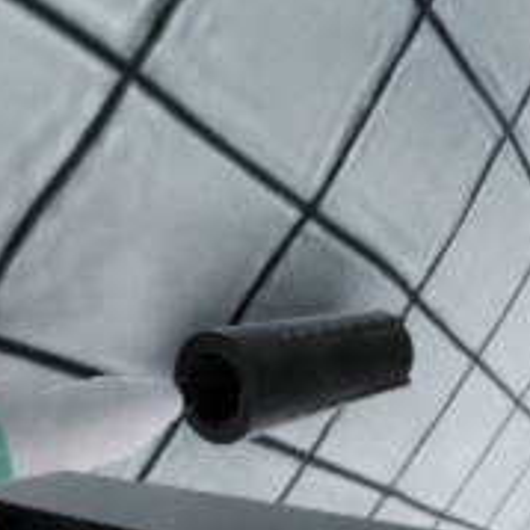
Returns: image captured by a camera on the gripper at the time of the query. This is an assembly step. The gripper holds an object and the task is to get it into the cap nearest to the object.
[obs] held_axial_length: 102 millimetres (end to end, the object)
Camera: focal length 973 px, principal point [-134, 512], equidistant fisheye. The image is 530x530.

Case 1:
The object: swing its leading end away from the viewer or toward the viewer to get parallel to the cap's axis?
toward
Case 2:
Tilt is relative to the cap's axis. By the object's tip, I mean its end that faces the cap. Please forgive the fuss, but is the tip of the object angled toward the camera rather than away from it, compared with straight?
No
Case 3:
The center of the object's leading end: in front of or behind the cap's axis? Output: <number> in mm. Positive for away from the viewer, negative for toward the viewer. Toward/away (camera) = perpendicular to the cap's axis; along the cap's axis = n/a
-4.0
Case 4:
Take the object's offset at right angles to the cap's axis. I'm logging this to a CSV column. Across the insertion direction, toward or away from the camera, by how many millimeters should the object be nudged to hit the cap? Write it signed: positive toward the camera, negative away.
-4.0
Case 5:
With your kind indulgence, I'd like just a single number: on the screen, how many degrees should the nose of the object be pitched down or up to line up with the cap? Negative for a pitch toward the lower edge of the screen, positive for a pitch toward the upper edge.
-2°
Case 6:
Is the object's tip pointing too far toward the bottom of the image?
No
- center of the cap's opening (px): [212, 388]
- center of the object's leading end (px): [185, 394]
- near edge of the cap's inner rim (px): [239, 382]
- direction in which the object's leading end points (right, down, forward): [0.85, -0.27, 0.45]
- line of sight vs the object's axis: 44 deg
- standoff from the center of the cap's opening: 9.1 mm
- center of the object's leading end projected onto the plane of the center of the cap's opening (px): [233, 383]
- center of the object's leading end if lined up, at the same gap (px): [165, 399]
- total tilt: 4 deg
